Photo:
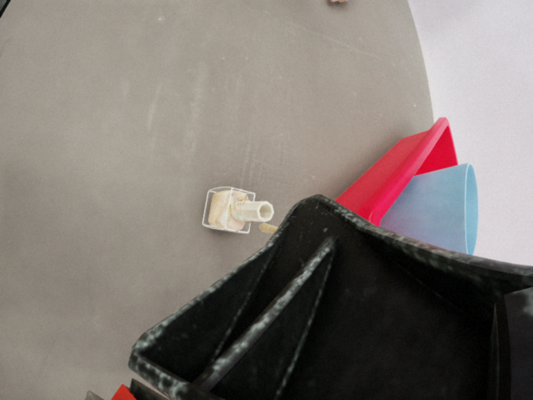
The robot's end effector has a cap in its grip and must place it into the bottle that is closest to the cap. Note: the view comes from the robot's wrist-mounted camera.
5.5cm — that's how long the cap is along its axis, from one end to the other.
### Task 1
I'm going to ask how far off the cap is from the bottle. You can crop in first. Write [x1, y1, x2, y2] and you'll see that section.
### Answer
[240, 180, 340, 280]
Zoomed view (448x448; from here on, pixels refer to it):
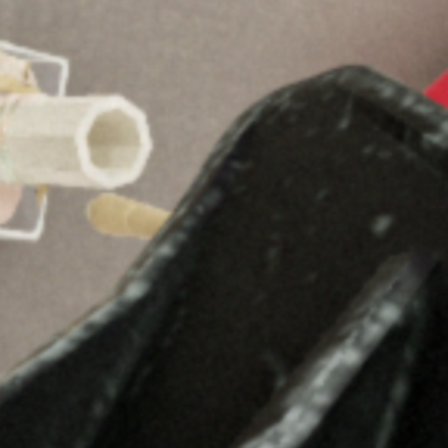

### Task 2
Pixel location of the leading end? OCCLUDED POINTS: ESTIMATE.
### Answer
(93,210)

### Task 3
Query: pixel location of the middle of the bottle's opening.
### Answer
(114,142)

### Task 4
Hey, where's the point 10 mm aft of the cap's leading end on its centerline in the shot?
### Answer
(139,220)

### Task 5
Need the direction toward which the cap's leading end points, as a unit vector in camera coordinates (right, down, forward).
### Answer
[-0.51, -0.02, 0.86]

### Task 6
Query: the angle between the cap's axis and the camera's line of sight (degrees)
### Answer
30

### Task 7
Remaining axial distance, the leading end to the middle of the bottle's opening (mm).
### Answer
3.5 mm

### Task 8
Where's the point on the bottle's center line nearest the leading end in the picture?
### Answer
(131,143)

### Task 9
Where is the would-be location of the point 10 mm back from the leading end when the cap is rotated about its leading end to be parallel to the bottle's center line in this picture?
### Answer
(146,216)

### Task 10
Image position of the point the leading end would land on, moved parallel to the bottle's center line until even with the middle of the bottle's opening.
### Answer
(76,208)

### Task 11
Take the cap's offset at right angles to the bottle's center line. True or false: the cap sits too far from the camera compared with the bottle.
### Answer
False

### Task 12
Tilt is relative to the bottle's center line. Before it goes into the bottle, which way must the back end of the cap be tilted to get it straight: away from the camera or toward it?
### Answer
The back end must be tilted 5° away from the camera.

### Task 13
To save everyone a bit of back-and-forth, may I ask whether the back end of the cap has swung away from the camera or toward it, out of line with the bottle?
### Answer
Toward

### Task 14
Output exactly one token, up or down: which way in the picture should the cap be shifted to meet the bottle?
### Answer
up

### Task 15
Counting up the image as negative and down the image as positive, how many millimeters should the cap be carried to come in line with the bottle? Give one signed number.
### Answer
-8.0 mm
